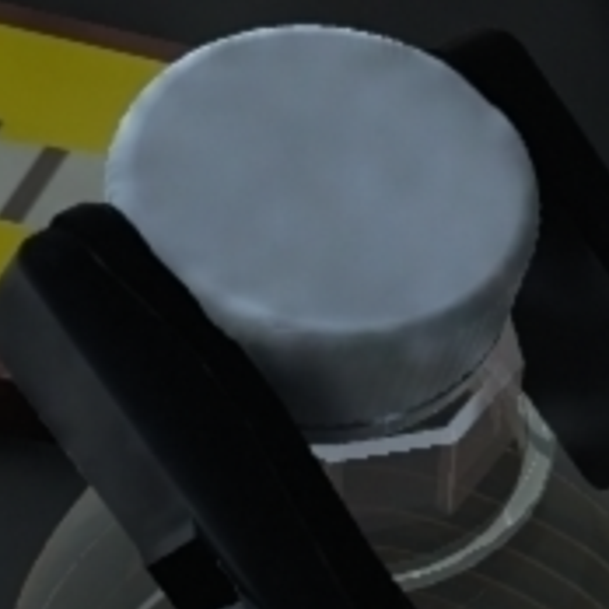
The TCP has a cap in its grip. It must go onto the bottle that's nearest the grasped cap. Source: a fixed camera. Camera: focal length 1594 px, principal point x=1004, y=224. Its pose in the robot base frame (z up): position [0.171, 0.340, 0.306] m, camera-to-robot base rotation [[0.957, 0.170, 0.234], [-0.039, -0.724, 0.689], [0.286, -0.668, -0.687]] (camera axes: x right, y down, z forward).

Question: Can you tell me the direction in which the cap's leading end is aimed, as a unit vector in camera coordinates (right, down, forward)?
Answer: [-0.43, 0.55, 0.72]
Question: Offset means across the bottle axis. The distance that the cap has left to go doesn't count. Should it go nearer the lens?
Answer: Yes
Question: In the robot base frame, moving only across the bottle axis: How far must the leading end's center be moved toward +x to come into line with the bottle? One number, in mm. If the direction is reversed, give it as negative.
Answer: 4.5
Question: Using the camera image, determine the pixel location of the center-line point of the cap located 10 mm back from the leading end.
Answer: x=331, y=205
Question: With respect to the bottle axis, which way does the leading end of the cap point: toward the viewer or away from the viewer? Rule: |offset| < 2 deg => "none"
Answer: Away
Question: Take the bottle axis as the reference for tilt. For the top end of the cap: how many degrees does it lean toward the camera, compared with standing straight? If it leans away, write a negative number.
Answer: +8°
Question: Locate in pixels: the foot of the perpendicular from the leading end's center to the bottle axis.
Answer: x=371, y=302
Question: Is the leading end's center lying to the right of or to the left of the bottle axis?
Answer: Left
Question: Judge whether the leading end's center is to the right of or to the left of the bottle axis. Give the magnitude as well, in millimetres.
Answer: Left, 4.0 mm
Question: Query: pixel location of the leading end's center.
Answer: x=315, y=278
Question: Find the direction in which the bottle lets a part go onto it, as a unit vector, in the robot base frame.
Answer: [0.00, 0.00, -1.00]
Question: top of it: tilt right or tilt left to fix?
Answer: left
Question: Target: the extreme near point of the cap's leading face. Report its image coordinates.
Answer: x=309, y=447
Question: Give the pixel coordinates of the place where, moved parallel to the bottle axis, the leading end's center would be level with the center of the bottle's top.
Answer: x=315, y=315
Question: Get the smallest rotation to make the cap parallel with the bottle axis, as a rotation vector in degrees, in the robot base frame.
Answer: [-6, -9, 0]
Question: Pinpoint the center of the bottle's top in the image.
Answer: x=371, y=339
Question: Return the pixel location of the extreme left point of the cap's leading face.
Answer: x=100, y=268
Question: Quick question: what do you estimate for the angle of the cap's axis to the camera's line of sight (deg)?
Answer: 32 deg
